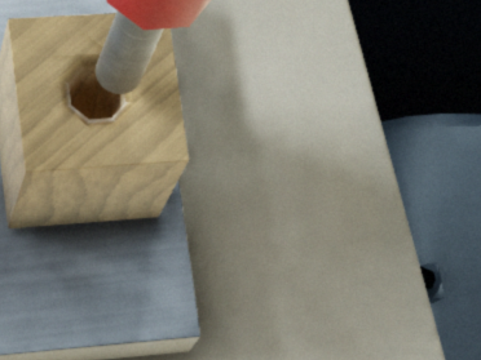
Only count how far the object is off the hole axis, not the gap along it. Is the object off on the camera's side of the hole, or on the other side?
the other side
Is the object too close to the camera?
No.
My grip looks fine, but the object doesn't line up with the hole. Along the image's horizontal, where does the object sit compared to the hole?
To the right of it.
